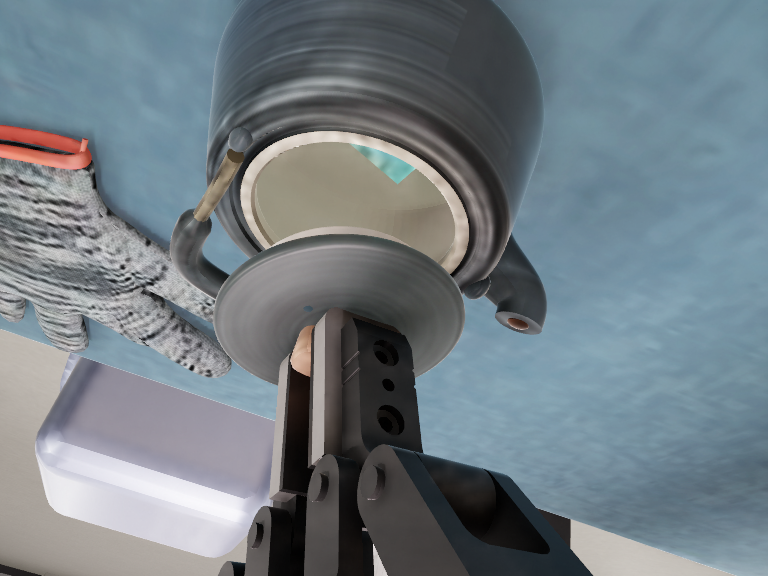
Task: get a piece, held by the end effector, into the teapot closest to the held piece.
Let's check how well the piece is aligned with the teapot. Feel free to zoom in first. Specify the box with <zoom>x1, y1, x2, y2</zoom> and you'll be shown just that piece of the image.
<zoom>170, 70, 540, 440</zoom>
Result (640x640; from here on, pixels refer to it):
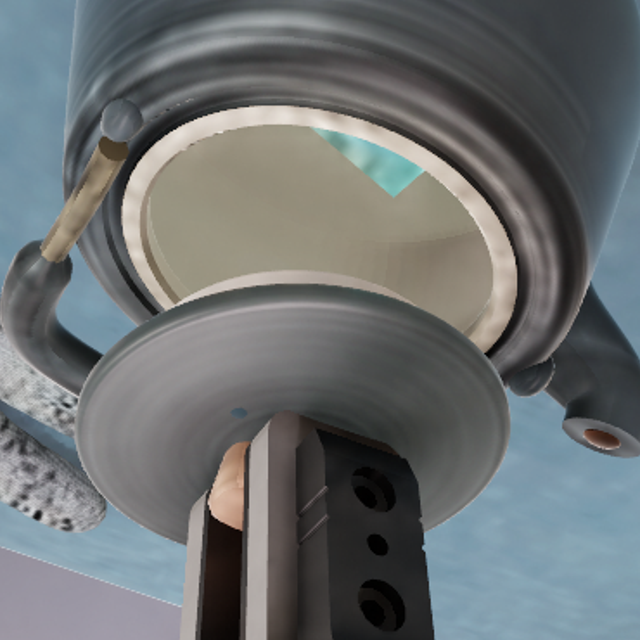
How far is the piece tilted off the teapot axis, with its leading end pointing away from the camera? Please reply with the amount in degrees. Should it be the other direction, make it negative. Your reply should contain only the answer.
6
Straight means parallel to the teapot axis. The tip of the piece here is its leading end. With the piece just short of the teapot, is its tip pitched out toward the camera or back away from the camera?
Back away from the camera
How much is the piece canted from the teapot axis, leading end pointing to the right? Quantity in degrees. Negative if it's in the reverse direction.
-13
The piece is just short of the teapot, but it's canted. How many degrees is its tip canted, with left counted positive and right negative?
+13°
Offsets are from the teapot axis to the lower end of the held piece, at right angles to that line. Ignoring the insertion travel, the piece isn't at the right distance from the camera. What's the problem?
It's too far from the camera.
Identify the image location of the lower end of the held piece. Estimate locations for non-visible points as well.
[295, 384]
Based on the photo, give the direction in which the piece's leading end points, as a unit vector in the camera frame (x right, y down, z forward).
[-0.06, -0.76, 0.65]
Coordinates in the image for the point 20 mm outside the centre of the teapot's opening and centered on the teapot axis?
[284, 375]
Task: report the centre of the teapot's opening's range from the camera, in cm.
15.9 cm
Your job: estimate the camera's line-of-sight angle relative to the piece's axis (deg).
50°
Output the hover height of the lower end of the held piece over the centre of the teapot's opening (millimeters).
12.8 mm
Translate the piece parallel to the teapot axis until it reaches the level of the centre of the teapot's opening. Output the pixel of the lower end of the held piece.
[313, 320]
